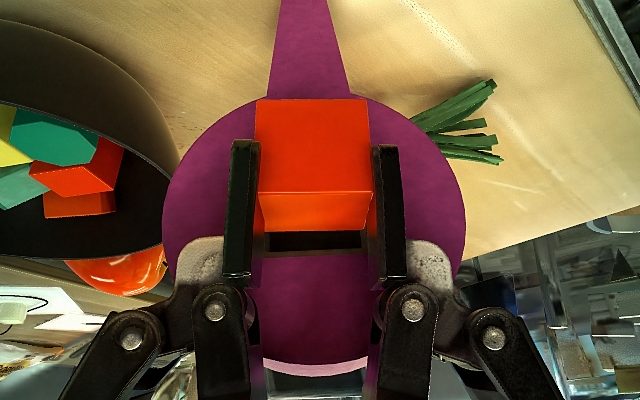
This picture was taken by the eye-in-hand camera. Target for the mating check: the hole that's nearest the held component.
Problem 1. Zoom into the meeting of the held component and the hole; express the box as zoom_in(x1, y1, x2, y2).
zoom_in(220, 100, 390, 270)
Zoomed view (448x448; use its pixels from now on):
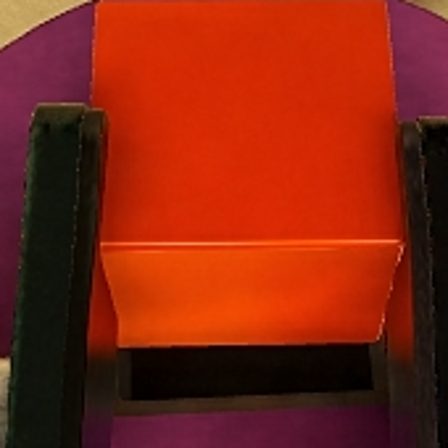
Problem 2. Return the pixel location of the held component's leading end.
x=243, y=231
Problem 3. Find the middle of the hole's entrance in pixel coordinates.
x=248, y=277
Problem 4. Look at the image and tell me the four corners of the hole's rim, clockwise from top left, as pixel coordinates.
x=119, y=174, x=366, y=164, x=390, y=389, x=118, y=401
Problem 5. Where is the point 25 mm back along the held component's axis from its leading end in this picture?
x=243, y=124
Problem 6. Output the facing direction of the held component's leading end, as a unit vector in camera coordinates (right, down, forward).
[-0.02, 0.44, 0.90]
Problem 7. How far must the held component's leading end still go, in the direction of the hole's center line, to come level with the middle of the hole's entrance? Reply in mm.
9 mm
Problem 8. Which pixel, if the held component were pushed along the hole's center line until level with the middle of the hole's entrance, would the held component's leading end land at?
x=244, y=264
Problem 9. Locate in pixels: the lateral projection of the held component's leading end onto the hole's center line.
x=248, y=244
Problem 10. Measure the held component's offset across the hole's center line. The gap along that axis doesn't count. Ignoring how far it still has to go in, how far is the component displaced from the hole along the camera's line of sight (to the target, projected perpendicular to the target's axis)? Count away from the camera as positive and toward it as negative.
+2 mm
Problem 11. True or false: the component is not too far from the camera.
False
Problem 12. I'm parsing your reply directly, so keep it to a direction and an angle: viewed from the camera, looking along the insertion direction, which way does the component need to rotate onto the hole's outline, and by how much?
counterclockwise 2°
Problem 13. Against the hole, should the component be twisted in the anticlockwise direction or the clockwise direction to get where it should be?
anticlockwise
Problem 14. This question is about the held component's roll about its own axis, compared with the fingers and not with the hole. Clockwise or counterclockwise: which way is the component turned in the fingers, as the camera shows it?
counterclockwise
